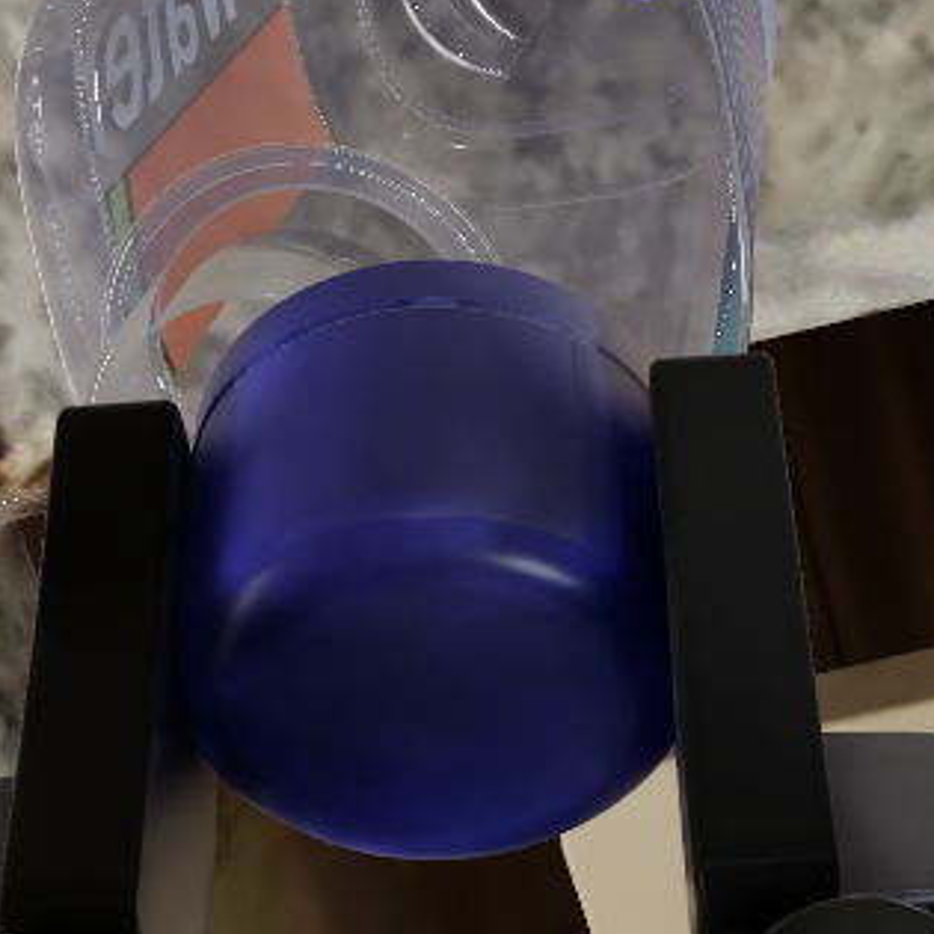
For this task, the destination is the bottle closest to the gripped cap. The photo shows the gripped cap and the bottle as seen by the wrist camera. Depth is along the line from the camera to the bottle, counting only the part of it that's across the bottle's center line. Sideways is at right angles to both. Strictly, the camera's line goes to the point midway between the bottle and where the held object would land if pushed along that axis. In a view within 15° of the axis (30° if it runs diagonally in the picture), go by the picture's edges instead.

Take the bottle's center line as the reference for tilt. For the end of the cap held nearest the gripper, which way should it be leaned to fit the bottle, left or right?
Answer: left

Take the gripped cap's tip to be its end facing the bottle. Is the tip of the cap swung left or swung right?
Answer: It's swung left.

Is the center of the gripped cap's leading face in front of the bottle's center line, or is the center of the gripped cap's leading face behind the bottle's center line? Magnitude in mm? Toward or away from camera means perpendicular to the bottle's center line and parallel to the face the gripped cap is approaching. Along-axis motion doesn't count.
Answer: 10.8 mm in front

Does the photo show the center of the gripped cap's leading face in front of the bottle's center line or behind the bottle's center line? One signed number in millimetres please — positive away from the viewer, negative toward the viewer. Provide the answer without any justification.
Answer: -10.8

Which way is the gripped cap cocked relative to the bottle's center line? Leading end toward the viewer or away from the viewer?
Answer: toward

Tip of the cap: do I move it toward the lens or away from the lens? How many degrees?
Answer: Away from the lens, 15°
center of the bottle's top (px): (258,446)
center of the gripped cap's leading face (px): (435,444)
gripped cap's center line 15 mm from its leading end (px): (435,614)
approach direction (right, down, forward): [0.12, -0.36, 0.92]
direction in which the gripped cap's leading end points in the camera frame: [-0.02, -0.66, 0.75]
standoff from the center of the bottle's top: 11.1 mm
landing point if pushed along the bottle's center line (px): (459,382)
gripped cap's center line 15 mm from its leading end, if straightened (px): (398,542)
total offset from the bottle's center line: 15.2 mm
